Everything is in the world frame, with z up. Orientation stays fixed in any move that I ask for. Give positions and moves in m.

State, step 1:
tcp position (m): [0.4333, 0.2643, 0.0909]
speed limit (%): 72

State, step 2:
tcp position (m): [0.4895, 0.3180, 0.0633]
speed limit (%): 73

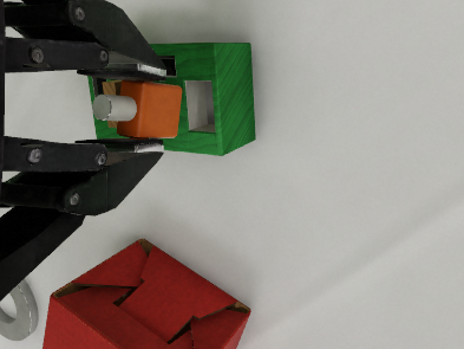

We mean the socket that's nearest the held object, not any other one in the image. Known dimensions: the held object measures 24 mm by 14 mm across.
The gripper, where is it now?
[0.4895, 0.3180, 0.0633]

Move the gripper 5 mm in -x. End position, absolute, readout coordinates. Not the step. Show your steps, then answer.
Now at [0.4895, 0.3180, 0.0633]
Move by [-0.0050, 0.0000, 0.0000]
x: 0.4895 - 0.0050 = 0.4845
y: 0.3180 + 0.0000 = 0.3180
z: 0.0633 + 0.0000 = 0.0633
So: [0.4845, 0.3180, 0.0633]
